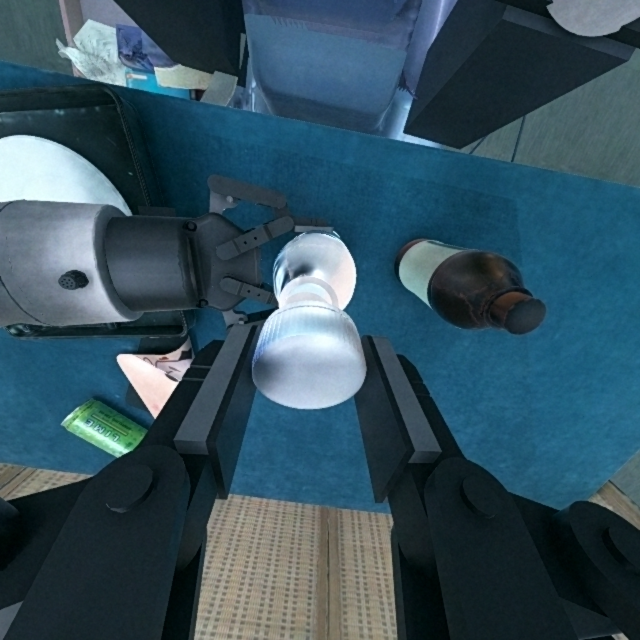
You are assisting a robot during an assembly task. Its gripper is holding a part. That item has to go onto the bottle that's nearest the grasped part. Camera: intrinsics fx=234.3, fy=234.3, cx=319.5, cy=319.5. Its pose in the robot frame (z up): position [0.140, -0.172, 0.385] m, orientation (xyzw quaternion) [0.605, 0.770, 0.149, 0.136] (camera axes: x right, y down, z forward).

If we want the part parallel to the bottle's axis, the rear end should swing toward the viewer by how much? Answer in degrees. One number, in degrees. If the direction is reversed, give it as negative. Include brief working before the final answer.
If it were straight, the part would be seen about 28° from end-on
It's seen about 44° from end-on
Its rear end leans 44 - 28 = 16° away from the viewer, so its leading end points toward the viewer
=> 16

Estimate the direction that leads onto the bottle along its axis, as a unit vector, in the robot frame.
[0.00, 0.00, -1.00]

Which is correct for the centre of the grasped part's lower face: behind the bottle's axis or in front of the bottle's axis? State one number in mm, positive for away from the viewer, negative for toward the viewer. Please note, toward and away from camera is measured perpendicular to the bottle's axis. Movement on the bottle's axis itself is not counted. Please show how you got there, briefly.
Leading end at (309, 339), bottle at (306, 317)
Gap along the axis ≈ 31.1 mm
Pushed straight on, it lands at (314, 307)
Its miss has a component of 11.7 px toward the viewer
Scale that way ≈ 1.99 px/mm
Offset = 11.7 / 1.99 = 5.9 mm
=> -5.9

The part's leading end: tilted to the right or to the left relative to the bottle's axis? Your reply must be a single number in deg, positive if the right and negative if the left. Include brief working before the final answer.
Leading end at (309, 339)
10 mm back along its center line: (309, 361)
If it were straight, that would be at (307, 354)
The difference has a component of 3.1 px to the right
At about 3.29 px/mm, that's 3.1 / 3.29 = 0.9 mm
Its rear end leans asin(0.9 / 10) = 5° that way, so its leading end points to the left
=> -5

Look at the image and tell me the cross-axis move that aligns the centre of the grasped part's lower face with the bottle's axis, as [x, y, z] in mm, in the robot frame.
[6.0, -2.7, 0.0]

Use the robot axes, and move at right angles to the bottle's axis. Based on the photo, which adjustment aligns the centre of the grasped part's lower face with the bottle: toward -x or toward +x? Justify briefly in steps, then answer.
Move to the right ≈ -3.0 mm, along [-0.05, 1.00, 0.00]
Move away from the viewer ≈ 5.9 mm, along [1.00, 0.05, 0.00]
x: -3.0 × -0.05 + 5.9 × 1.0 = 6.1 mm
=> +x

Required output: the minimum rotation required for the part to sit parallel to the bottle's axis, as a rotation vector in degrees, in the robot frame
[6, -15, 0]

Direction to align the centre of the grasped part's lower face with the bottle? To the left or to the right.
Left

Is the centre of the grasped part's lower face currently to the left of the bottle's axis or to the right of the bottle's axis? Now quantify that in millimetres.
3.0 mm right
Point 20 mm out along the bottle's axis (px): (301, 337)
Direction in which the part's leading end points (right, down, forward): [-0.02, -0.63, 0.78]
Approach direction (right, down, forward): [0.03, -0.40, 0.92]
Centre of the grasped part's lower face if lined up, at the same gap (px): (298, 352)
